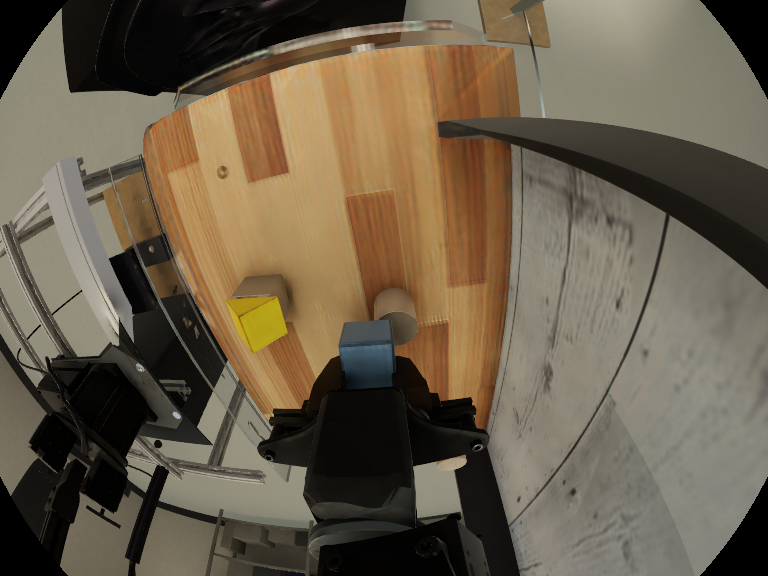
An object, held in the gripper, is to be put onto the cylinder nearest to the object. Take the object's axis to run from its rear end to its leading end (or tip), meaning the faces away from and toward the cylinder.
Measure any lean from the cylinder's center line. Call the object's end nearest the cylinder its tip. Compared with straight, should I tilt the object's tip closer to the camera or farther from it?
Closer to the camera.

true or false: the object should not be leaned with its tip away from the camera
true

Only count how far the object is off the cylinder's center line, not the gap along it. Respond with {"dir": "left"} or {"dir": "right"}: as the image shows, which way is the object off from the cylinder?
{"dir": "left"}

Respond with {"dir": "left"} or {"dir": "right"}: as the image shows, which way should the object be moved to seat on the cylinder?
{"dir": "right"}

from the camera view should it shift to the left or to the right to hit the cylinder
to the right

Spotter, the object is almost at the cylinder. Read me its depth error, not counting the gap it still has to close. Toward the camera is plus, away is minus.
-13 mm

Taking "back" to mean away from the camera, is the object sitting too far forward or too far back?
too far back

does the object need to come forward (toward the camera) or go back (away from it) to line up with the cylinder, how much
forward, 13 mm
